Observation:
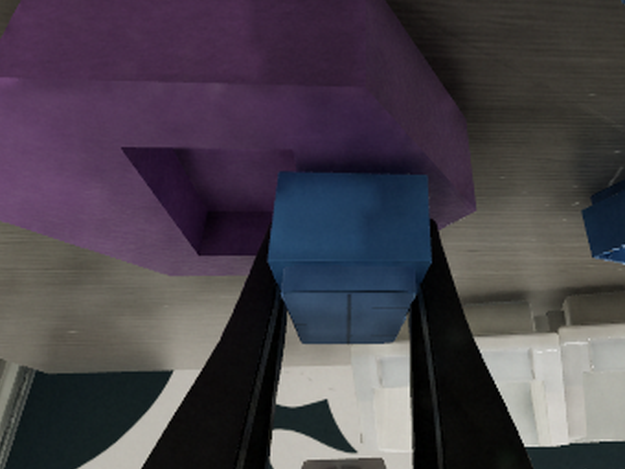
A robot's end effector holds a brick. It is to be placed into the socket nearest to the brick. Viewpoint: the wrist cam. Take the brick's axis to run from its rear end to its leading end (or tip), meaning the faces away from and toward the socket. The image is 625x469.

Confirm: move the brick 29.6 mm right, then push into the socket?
No. That move goes the wrong way. Shift the brick 29.6 mm left. Then slide it straight in.
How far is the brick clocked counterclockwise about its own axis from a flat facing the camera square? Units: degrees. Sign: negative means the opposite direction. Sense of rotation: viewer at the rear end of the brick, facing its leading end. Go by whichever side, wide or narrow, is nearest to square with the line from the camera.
0
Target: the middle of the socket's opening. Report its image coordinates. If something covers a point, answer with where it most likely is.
(236, 212)
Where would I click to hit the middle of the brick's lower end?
(352, 226)
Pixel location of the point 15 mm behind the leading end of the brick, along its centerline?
(350, 283)
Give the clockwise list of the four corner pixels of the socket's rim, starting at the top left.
(119, 147), (292, 149), (311, 255), (198, 256)
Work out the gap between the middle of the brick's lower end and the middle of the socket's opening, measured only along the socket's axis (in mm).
2.3
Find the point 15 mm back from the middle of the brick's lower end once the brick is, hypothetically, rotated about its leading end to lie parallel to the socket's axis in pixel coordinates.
(351, 283)
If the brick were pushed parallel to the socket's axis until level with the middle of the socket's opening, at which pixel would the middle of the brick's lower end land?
(352, 218)
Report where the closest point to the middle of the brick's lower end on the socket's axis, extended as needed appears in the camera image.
(235, 221)
